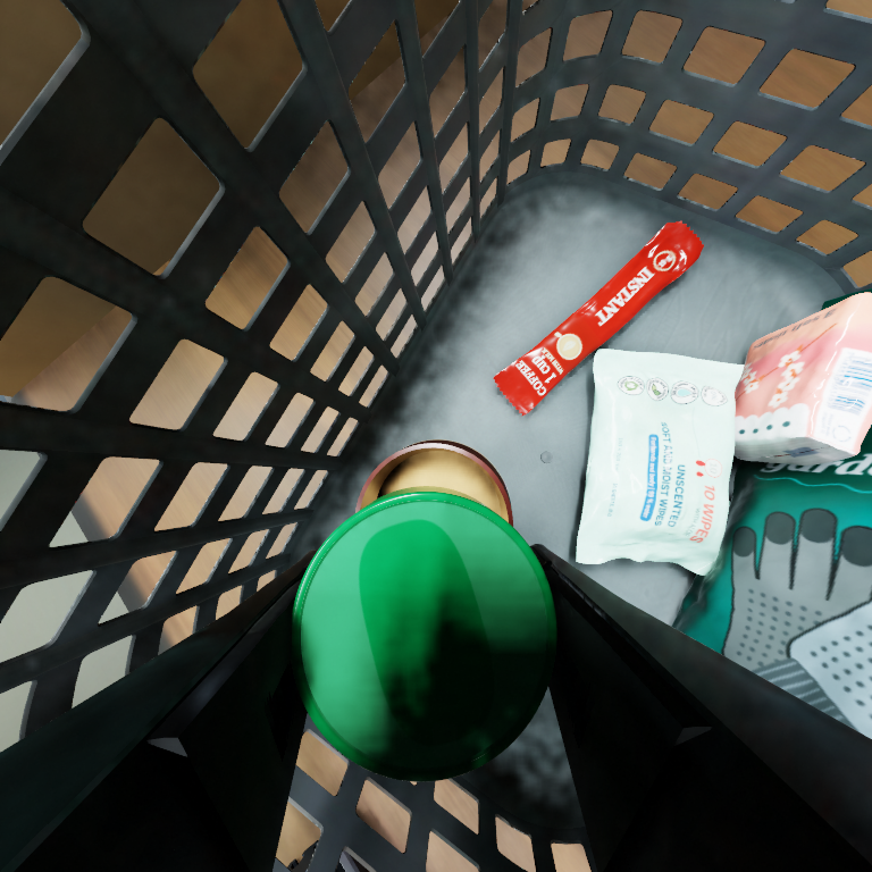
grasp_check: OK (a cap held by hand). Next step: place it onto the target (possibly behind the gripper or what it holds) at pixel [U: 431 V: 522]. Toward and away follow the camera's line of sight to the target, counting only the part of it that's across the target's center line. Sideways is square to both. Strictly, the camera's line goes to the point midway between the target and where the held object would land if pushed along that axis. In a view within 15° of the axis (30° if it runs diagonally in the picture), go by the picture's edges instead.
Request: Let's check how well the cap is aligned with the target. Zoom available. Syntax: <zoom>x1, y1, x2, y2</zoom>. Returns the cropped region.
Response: <zoom>140, 340, 600, 800</zoom>
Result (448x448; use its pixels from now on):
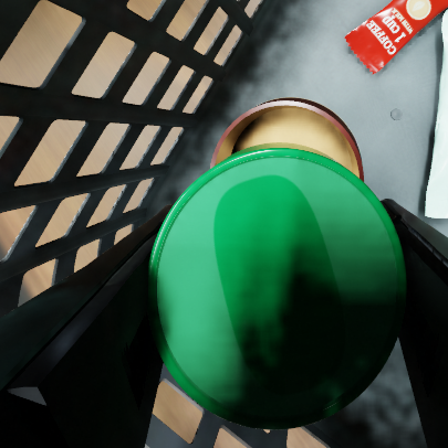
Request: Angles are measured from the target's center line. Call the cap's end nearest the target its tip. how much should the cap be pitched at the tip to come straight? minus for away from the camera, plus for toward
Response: +3°
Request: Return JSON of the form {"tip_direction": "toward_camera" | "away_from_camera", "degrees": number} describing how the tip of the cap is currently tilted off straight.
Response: {"tip_direction": "away_from_camera", "degrees": 3}
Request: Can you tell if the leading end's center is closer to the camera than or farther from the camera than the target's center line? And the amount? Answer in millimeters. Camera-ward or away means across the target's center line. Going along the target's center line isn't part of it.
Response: 18.4 mm farther
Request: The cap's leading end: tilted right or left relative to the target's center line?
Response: left
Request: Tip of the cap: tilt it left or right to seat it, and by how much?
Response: Right by 6°
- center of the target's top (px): (284, 178)
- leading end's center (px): (278, 245)
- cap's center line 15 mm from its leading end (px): (278, 269)
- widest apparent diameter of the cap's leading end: 218 px
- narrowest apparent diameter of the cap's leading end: 204 px
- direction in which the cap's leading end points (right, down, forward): [-0.03, 0.13, 0.99]
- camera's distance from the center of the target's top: 10.6 cm
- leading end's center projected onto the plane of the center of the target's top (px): (282, 232)
